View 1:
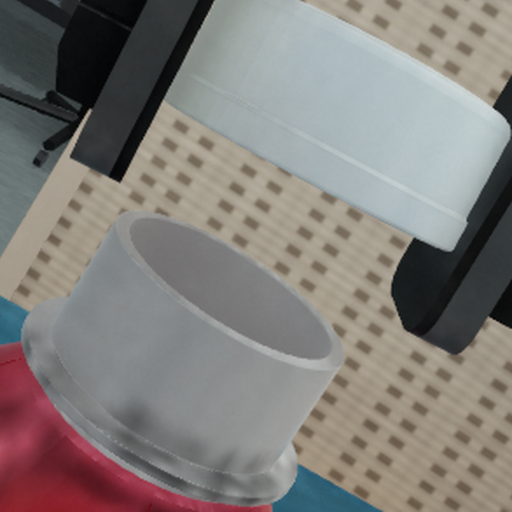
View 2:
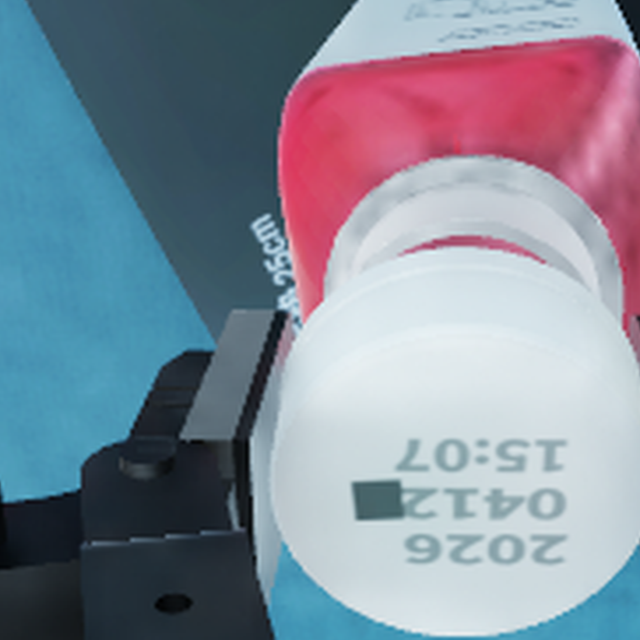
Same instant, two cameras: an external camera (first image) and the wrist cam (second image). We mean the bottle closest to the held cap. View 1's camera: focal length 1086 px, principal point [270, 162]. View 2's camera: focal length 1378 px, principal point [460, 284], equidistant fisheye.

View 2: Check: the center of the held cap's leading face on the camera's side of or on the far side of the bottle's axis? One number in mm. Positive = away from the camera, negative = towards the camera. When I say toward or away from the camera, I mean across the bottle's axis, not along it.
-0.4

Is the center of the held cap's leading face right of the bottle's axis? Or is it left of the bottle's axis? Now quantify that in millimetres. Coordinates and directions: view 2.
Left, 0.1 mm

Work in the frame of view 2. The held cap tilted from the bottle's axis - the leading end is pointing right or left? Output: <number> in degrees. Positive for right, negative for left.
-4

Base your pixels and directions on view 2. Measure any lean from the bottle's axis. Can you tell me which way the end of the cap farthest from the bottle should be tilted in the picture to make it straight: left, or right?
Left

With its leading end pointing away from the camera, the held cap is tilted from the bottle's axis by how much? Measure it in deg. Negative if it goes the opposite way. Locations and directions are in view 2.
-8

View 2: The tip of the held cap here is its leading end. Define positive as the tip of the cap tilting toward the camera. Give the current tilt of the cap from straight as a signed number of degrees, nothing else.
8

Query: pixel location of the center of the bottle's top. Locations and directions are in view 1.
[233, 284]

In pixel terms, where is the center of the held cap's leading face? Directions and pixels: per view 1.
[305, 174]

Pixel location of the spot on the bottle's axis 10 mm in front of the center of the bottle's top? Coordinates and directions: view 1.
[275, 219]

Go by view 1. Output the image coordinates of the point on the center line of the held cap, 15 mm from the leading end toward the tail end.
[363, 66]

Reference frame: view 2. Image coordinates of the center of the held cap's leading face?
[461, 407]

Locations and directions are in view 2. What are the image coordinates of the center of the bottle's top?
[468, 351]

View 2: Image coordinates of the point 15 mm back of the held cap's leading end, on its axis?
[462, 489]

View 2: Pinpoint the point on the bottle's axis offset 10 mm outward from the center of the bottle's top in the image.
[464, 385]

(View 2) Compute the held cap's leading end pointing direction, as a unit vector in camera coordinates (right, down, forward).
[-0.01, -0.48, 0.88]

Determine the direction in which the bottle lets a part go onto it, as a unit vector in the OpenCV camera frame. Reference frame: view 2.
[0.05, -0.34, 0.94]

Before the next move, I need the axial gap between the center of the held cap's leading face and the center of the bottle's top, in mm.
17.0 mm

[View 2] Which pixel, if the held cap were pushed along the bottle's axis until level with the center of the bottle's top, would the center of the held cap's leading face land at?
[468, 348]

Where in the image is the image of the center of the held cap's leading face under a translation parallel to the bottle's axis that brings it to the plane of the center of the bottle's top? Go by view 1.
[233, 285]

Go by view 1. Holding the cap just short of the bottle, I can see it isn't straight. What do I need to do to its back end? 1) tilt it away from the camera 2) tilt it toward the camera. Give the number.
2

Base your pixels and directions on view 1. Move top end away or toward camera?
toward
